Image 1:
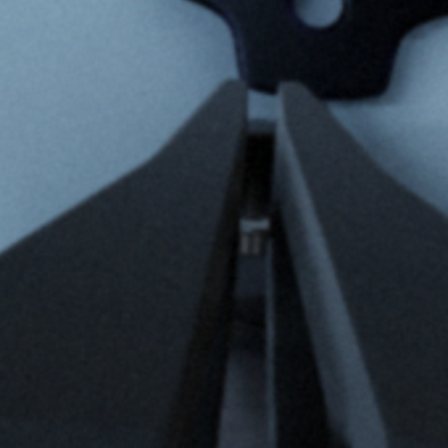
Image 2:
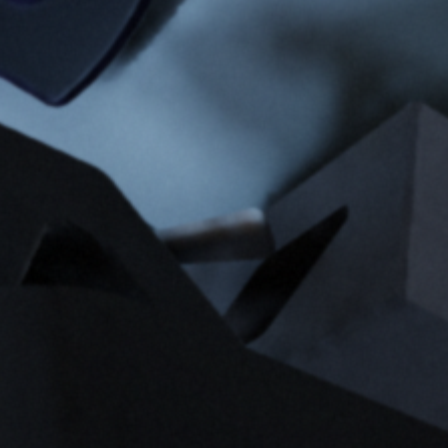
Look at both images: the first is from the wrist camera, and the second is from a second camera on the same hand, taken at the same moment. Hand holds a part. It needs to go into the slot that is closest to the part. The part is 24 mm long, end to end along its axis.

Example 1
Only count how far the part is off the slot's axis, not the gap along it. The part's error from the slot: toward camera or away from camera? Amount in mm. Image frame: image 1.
Away from camera, 3.6 mm.
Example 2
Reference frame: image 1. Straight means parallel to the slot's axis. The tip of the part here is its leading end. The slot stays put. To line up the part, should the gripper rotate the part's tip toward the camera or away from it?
Rotate the tip 3° away from the camera.
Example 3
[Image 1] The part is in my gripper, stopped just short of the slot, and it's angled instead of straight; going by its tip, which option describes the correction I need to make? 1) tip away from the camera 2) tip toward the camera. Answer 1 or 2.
1
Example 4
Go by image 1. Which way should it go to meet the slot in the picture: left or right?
Right
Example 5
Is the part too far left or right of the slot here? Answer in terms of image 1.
left
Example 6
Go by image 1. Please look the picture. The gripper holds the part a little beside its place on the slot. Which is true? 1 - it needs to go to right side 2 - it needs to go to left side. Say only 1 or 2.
1
